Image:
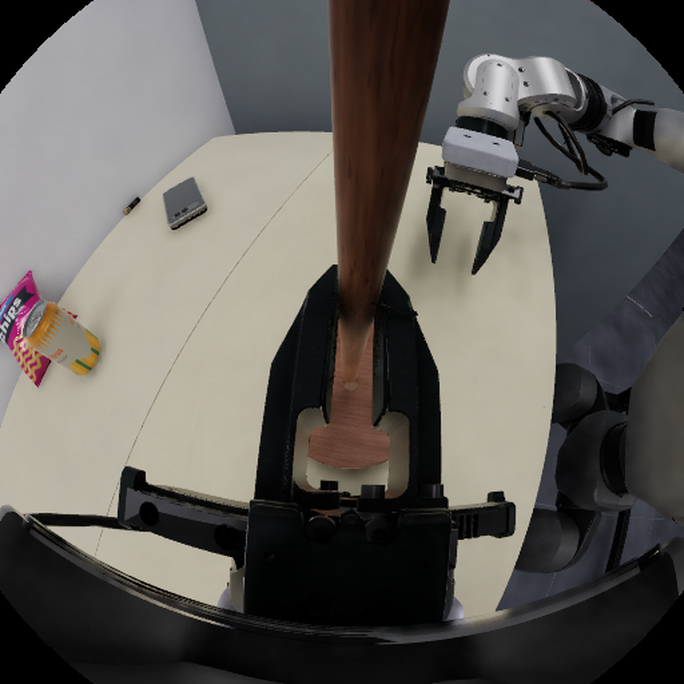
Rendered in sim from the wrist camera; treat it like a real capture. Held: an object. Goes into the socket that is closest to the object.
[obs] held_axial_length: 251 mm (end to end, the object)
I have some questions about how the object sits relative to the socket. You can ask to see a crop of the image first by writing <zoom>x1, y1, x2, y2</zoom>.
<zoom>280, 300, 420, 440</zoom>
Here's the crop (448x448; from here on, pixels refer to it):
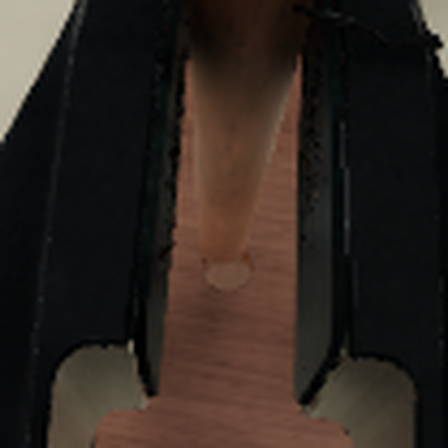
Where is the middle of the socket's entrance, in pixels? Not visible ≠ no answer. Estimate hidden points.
(227, 267)
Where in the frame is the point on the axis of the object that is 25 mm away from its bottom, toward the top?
(224, 223)
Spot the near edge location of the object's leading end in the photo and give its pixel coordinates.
(226, 264)
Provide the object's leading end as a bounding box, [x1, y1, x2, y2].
[198, 217, 246, 265]
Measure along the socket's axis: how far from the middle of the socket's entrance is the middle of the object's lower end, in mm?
Can't tell exactly at this size: probably 2 to 29 mm. A closer look would settle it.
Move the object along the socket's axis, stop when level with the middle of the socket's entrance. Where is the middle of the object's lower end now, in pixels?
(226, 267)
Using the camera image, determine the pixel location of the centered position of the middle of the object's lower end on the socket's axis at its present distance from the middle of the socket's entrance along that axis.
(222, 240)
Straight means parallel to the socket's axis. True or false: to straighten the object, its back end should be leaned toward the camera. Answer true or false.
false
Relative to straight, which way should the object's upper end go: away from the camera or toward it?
Its upper end should go away from the camera.
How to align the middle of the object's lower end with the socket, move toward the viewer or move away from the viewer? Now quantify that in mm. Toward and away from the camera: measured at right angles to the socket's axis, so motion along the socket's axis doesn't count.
0.1 mm away
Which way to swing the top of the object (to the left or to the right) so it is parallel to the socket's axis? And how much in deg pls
2.6° left
